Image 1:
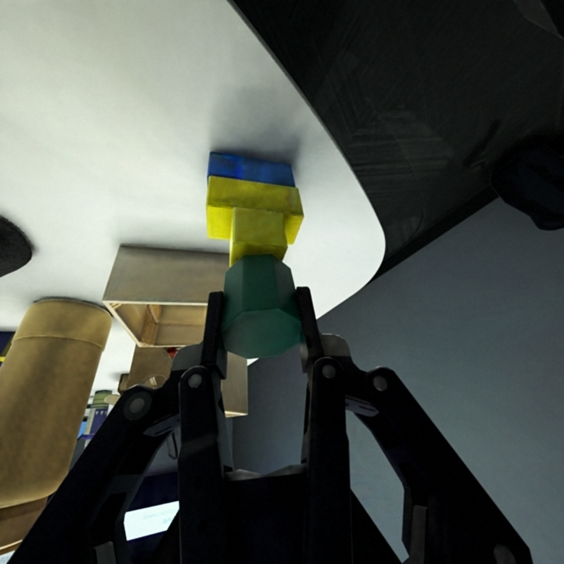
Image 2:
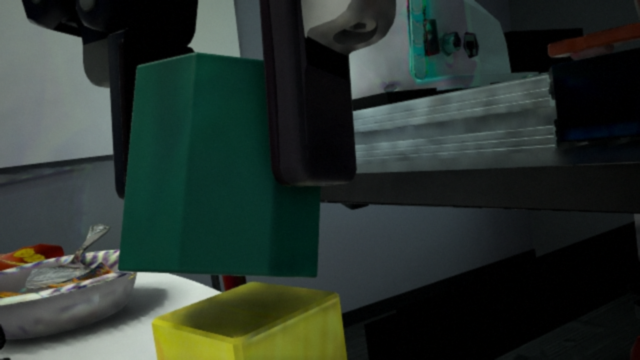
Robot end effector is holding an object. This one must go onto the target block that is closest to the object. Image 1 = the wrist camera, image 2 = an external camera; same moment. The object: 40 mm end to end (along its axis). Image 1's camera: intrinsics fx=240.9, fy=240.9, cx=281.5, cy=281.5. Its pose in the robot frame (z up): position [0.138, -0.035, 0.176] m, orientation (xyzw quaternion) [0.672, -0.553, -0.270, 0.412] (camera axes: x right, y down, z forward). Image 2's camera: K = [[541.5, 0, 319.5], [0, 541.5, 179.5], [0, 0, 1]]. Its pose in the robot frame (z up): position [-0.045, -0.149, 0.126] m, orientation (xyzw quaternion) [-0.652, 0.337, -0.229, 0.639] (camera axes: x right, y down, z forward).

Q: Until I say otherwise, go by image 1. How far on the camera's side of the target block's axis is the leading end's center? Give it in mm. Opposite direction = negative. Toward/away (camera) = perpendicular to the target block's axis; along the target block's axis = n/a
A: -6.7
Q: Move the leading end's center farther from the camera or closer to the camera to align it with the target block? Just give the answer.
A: Closer
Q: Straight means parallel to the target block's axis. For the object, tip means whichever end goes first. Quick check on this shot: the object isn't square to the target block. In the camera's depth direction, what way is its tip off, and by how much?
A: Away from the camera, 17°
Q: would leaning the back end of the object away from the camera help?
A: yes
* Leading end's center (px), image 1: (258, 280)
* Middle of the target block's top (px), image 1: (257, 261)
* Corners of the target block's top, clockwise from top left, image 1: (232, 242), (289, 247), (276, 276), (228, 274)
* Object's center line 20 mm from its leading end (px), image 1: (260, 304)
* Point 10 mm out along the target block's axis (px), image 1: (257, 275)
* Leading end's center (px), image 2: (219, 274)
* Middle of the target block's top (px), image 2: (245, 305)
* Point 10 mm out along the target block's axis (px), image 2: (239, 260)
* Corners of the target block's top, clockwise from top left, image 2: (146, 319), (252, 280), (343, 291), (235, 342)
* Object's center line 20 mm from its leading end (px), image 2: (225, 178)
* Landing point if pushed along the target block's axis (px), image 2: (225, 316)
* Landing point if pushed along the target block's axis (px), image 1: (258, 267)
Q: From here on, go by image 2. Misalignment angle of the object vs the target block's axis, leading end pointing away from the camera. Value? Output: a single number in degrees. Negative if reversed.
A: -13
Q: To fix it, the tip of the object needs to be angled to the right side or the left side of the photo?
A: It needs to be angled to the right side.
